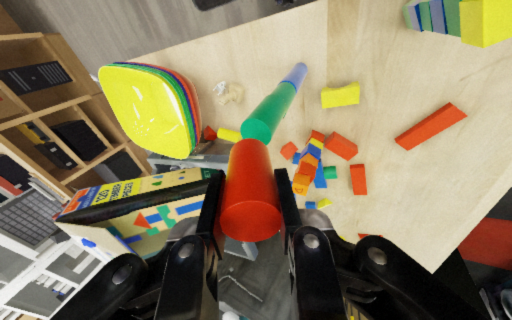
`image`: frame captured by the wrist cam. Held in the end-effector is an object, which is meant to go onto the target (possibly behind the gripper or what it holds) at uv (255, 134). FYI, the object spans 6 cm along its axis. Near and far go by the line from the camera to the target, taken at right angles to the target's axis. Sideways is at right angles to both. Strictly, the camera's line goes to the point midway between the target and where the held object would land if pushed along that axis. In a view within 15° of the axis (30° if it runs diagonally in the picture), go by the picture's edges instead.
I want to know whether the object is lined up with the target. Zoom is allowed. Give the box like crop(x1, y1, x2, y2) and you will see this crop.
crop(120, 70, 320, 270)
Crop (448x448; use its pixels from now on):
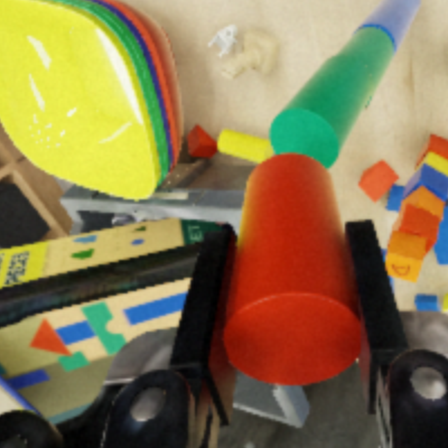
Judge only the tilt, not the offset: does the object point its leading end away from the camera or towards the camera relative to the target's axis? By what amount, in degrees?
18° away
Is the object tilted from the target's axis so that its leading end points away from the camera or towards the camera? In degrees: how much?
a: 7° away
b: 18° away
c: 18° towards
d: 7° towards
b
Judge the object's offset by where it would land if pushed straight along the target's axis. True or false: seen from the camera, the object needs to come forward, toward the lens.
False
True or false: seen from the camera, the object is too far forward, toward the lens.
True
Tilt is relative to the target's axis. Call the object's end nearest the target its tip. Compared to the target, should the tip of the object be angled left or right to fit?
Right.
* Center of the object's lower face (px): (290, 192)
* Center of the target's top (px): (302, 143)
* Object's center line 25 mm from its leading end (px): (291, 239)
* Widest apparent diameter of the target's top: 75 px
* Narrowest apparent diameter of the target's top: 59 px
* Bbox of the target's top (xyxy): [268, 109, 338, 174]
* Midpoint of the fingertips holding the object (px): (292, 252)
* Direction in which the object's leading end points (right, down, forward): [-0.04, -0.55, 0.84]
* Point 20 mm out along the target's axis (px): (283, 172)
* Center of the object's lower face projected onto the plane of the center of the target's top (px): (318, 146)
